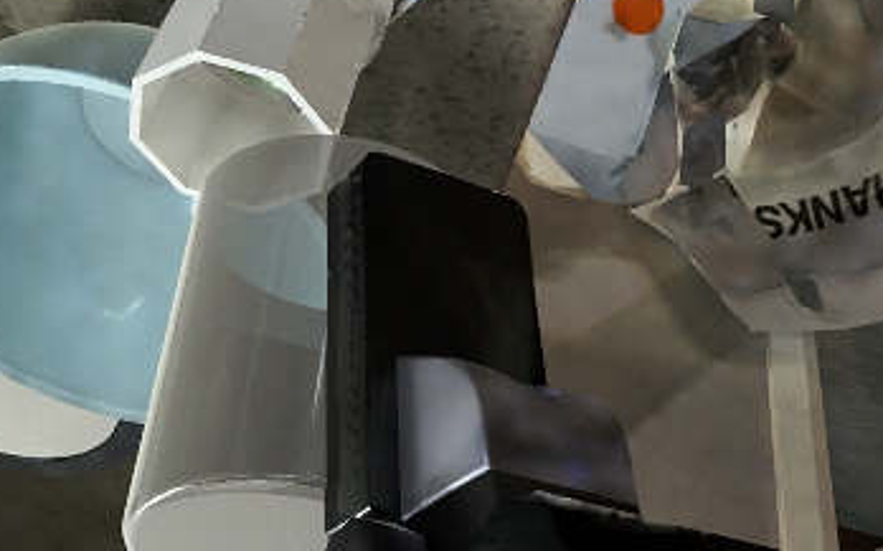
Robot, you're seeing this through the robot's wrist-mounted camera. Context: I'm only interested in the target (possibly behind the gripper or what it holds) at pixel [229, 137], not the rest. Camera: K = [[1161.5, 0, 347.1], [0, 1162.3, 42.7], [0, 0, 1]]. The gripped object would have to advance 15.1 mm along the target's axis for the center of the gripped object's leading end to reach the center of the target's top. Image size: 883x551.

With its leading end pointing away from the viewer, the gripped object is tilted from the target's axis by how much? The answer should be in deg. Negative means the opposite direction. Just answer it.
-2
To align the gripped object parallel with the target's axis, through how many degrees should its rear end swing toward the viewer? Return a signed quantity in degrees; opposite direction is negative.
2
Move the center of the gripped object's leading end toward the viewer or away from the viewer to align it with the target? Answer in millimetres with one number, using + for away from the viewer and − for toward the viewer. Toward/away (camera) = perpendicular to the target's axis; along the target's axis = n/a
7
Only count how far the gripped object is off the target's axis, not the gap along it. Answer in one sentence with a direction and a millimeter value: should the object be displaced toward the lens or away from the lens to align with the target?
It should be displaced 7 mm away from the lens.
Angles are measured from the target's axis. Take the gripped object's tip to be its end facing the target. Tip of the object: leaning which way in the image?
Left
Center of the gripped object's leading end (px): x=339, y=233
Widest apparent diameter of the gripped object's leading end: 292 px
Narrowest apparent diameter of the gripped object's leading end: 179 px
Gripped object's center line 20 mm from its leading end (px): x=317, y=377
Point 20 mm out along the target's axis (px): x=182, y=248
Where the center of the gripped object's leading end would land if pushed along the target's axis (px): x=363, y=148
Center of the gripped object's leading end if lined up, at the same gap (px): x=195, y=218
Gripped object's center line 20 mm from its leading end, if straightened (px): x=299, y=369
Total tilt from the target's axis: 7 degrees
